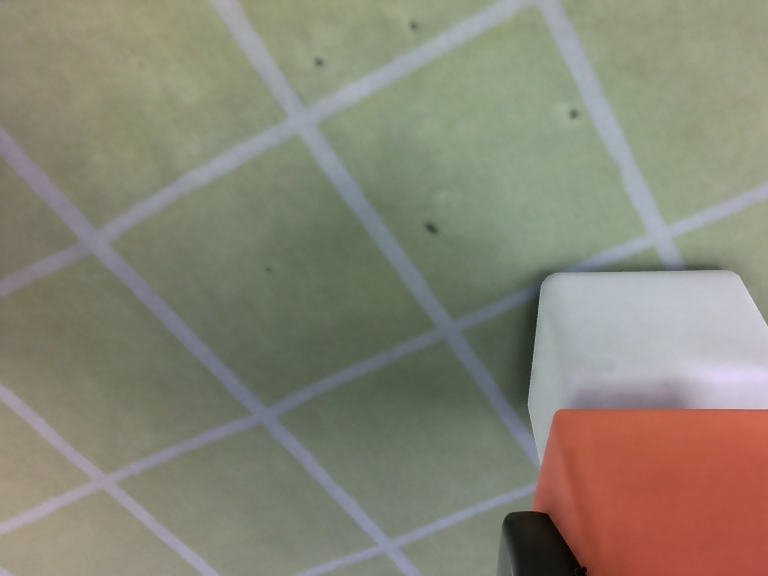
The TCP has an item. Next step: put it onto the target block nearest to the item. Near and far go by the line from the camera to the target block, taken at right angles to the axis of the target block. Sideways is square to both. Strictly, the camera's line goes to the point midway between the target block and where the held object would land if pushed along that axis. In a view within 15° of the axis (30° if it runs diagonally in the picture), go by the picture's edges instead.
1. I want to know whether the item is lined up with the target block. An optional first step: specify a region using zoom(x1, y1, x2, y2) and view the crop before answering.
zoom(348, 156, 768, 576)
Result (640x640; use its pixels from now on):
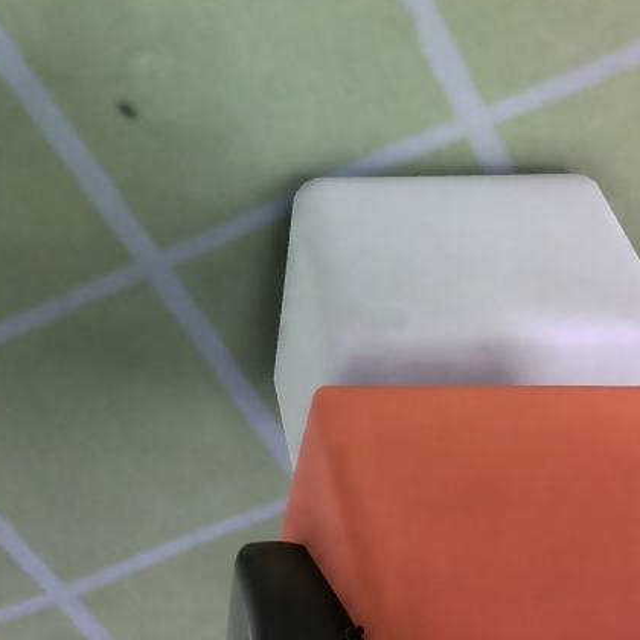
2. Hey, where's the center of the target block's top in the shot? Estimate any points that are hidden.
[486, 451]
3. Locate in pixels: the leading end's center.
[473, 507]
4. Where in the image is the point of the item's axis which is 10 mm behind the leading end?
[502, 603]
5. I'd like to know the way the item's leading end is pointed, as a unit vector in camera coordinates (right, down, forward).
[-0.03, -0.66, 0.75]
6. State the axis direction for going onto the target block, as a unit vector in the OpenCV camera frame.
[-0.02, -0.60, 0.80]
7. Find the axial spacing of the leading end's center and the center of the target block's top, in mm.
13 mm
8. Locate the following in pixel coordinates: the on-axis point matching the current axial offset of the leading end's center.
[522, 551]
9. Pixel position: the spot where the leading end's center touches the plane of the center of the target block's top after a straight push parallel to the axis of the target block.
[439, 407]
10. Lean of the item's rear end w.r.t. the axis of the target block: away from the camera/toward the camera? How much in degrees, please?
Away, 4.5°
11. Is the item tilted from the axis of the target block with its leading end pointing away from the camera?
No
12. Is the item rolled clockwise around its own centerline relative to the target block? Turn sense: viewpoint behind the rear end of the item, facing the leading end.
Yes
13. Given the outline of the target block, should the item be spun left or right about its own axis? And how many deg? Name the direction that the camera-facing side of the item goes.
Left, 2.3°
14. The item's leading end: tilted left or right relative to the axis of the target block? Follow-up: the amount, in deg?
Right, 1.1°
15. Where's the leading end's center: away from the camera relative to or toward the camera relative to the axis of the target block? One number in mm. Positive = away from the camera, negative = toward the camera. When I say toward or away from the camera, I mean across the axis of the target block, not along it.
-8
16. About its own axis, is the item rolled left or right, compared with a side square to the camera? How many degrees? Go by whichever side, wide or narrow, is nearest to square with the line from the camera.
Right, 23.2°
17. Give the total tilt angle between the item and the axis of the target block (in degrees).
4.6°
